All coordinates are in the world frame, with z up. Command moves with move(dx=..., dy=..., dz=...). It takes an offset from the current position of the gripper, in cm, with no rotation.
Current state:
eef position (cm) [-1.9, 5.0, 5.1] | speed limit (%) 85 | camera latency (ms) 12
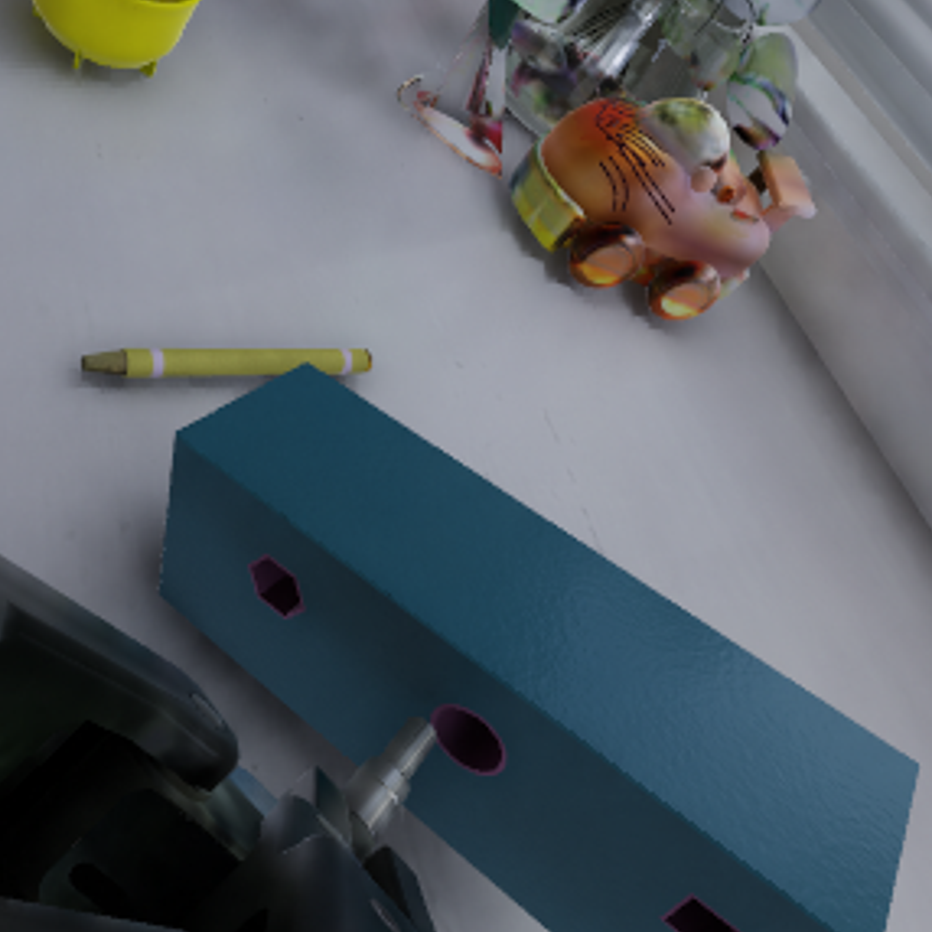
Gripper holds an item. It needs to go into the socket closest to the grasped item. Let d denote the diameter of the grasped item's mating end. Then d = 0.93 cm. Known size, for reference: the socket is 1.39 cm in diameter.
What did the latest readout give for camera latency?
12 ms
